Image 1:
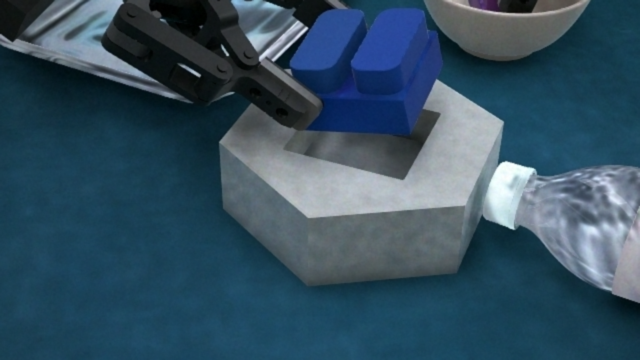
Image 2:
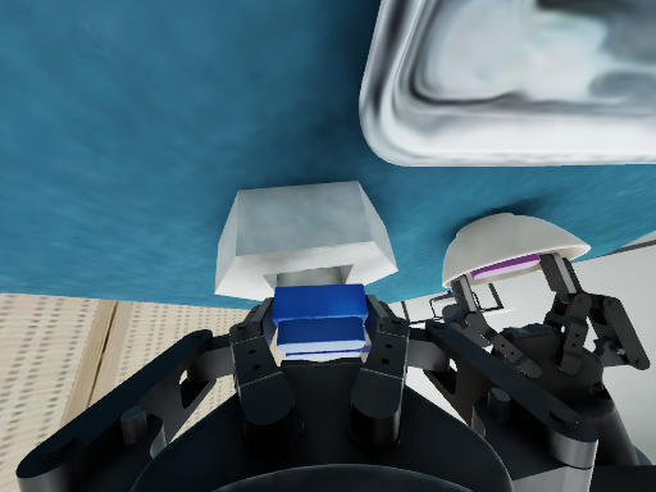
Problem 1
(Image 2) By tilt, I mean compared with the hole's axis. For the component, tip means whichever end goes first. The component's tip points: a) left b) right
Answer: b
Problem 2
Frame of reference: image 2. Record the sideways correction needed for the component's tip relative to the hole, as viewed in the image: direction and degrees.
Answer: Left, 6°
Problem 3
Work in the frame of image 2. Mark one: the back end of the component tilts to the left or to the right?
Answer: left
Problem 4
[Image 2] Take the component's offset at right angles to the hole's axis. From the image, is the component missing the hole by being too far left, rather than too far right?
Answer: No
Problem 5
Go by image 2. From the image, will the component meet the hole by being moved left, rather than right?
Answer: Yes
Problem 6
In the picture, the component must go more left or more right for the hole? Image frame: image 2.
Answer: More left
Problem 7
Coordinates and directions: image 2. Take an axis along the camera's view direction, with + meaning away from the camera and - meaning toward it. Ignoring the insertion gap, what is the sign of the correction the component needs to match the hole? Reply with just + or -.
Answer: -
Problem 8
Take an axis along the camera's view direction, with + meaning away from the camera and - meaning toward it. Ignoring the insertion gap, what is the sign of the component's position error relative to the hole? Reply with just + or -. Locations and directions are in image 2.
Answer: +
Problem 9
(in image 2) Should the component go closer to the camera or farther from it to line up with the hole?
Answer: Closer
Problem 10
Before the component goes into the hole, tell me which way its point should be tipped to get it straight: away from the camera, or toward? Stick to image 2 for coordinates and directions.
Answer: Toward
